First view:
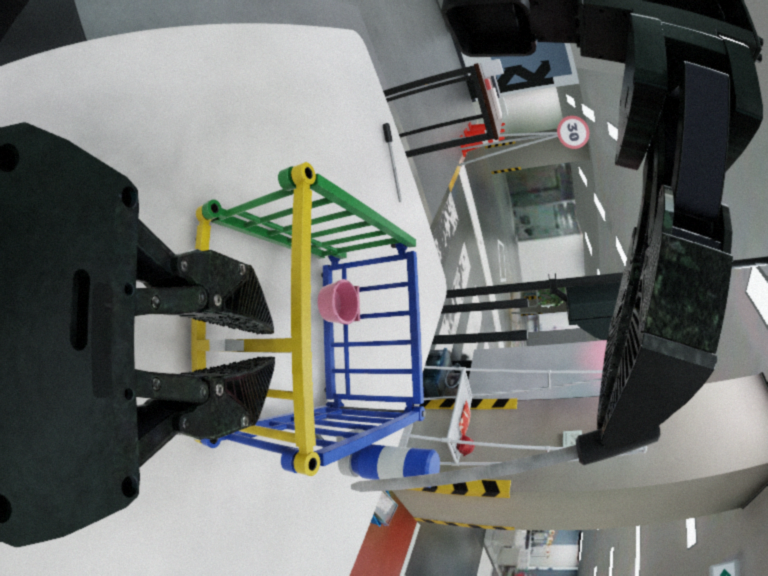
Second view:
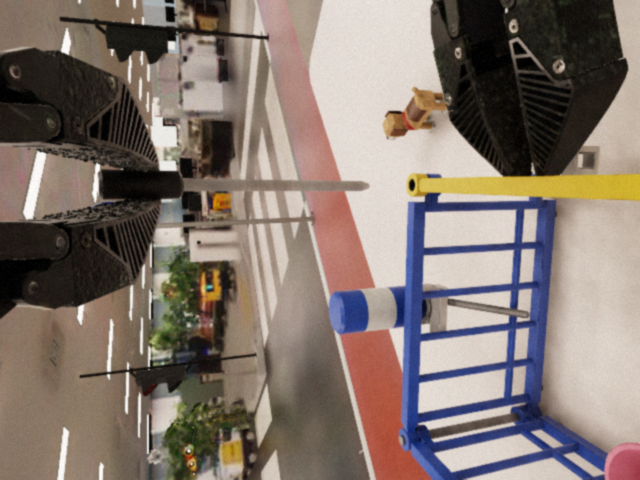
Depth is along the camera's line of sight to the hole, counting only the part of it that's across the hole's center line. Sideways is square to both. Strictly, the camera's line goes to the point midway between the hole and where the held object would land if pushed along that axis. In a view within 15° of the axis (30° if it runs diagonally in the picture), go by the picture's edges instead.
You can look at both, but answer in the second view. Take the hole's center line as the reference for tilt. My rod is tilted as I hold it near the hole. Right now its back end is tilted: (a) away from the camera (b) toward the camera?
b
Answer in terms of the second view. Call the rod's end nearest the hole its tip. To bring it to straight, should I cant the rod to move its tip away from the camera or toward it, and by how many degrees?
Tip toward the camera, 13.2°
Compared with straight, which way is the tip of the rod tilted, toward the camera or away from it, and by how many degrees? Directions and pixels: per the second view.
Away from the camera, 13.2°
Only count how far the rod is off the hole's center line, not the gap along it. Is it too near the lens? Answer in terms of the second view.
No
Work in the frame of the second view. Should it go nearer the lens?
Yes
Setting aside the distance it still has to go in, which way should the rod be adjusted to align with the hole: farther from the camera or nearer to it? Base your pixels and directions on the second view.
Nearer
